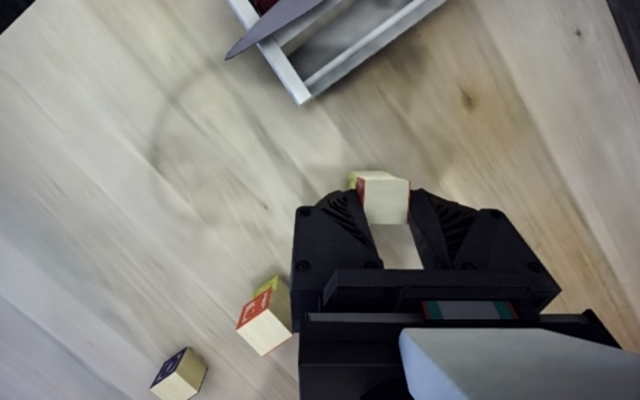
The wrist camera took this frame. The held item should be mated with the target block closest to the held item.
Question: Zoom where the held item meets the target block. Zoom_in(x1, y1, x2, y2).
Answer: zoom_in(330, 140, 430, 240)
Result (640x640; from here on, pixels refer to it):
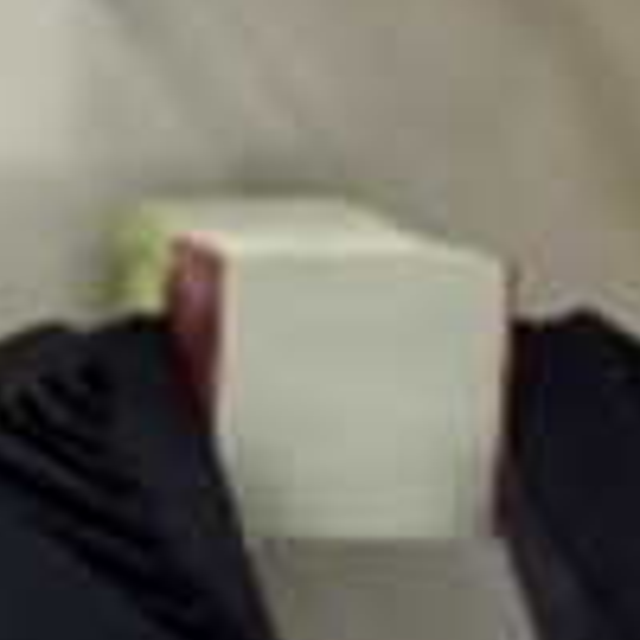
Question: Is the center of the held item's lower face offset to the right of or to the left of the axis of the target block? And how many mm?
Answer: Right, 0.6 mm
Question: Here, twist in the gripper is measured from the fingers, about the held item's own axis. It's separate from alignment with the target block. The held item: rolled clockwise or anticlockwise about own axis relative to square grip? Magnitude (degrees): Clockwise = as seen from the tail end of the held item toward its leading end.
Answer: 0°
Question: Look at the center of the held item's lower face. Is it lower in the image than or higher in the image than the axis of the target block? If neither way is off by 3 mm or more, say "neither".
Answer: neither
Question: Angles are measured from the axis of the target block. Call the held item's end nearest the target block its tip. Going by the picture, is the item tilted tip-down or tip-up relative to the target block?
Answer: tip-down
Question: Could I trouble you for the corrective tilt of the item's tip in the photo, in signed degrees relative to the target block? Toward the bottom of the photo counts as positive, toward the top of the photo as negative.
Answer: -6°
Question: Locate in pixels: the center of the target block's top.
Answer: (283, 356)
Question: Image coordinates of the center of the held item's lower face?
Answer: (295, 361)
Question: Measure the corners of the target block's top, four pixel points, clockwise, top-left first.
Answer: (160, 234), (418, 233), (400, 472), (151, 475)
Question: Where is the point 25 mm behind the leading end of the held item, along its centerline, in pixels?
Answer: (350, 392)
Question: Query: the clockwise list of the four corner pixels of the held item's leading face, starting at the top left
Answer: (171, 234), (431, 239), (416, 485), (162, 481)
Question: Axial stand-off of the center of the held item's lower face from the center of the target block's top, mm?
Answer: 3.8 mm
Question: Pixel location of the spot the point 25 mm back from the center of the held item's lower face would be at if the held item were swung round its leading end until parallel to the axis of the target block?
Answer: (357, 418)
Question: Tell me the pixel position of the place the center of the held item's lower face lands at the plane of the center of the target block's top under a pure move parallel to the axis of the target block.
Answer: (287, 353)
